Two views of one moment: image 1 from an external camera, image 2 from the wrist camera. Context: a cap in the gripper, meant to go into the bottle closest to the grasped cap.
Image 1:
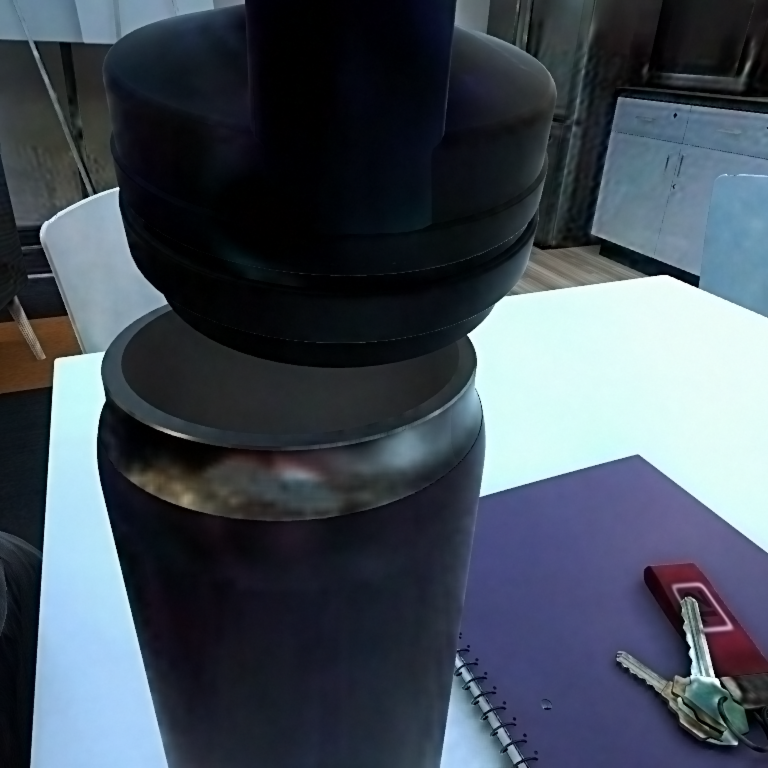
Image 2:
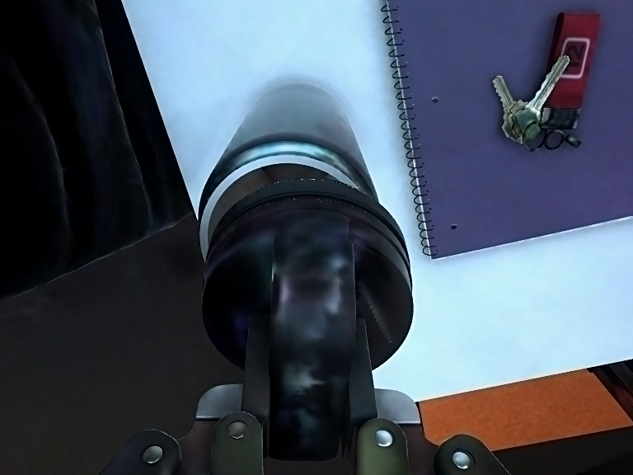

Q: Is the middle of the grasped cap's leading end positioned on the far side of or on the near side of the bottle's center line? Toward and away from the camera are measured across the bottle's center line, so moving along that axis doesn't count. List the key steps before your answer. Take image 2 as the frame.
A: Image 2: leading end at (308, 252), bottle at (288, 241)
Image 1: leading end at (334, 258), bottle at (295, 343)
Let g be the gap along the axis, d the offset away from image 2's camera, and s the offset to the right in image 2
s ≈ 8.4 mm
In image 2 it looks 3.7 mm out along the axis: 0.4 g + 0.92 d - 0.04 s = 3.7
In image 1 it looks 17.3 mm out along the axis: 0.9 g - 0.43 d - 0.01 s = 17.3
Solving: g = 17.7 mm, d = -3.3 mm
Answer: near side
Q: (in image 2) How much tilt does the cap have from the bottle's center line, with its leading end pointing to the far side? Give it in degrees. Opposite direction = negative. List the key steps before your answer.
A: If it were straight, the cap would be seen about 25° from end-on
It's seen about 38° from end-on
Its tail end leans 38 - 25 = 13° to the far side, so its leading end points to the near side
Answer: -13
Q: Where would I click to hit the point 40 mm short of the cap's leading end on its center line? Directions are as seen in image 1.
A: (337, 44)
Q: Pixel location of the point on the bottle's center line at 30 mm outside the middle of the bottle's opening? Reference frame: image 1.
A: (290, 201)
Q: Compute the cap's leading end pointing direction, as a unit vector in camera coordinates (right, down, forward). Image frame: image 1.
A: [-0.07, 0.74, 0.67]
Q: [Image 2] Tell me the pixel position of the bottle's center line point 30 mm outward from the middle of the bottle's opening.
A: (285, 272)
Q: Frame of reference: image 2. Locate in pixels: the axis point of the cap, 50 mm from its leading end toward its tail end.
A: (307, 346)
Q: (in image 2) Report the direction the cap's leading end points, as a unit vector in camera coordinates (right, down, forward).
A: [-0.01, -0.59, 0.81]
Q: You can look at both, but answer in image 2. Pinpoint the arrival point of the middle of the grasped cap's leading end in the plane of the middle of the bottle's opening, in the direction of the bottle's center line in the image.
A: (308, 235)
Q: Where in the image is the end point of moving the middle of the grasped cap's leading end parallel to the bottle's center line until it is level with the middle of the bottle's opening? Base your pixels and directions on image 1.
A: (334, 335)
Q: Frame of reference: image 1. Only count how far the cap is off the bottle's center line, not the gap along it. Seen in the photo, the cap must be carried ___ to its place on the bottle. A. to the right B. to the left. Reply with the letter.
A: B
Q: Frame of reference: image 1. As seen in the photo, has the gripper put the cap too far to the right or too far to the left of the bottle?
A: It has put it too far to the right.
